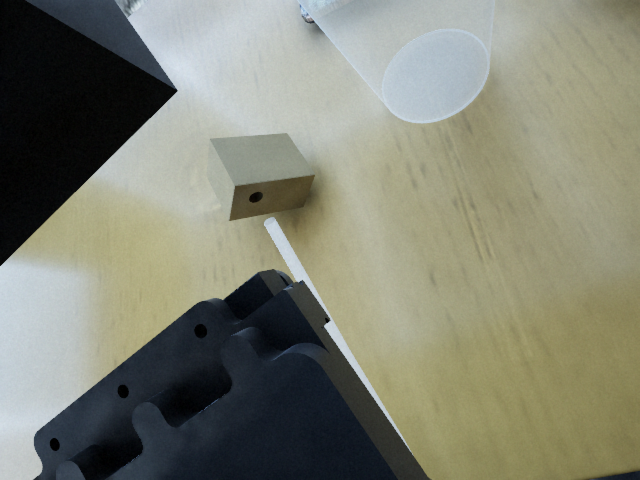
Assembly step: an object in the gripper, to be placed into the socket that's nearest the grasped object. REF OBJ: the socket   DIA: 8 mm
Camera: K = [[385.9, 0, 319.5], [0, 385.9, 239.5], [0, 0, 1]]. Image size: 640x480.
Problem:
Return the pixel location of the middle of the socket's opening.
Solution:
(256, 197)
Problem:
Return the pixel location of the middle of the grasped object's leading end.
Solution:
(269, 221)
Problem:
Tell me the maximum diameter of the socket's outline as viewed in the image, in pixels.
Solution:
15
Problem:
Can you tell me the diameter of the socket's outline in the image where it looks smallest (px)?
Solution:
9
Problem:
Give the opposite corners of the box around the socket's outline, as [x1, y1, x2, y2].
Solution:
[249, 191, 262, 202]
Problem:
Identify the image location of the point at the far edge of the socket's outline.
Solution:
(258, 201)
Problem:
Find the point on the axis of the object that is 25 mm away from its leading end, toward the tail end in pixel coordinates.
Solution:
(290, 258)
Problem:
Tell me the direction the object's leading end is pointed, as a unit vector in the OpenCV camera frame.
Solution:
[-0.49, -0.77, 0.40]
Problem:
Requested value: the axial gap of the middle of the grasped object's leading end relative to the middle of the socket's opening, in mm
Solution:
14.2
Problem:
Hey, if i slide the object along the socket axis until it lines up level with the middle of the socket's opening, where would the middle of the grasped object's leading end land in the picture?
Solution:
(259, 202)
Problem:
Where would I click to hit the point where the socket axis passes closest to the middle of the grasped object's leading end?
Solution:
(266, 216)
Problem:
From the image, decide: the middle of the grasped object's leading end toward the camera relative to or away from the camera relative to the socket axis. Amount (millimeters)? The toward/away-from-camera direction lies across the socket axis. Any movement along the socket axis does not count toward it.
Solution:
5.2 mm away
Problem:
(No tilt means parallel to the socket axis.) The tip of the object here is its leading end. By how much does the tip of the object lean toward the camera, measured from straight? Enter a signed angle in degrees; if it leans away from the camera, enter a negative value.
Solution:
4°
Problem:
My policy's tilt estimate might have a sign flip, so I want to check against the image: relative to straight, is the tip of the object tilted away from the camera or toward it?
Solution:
The tip is tilted toward the camera.
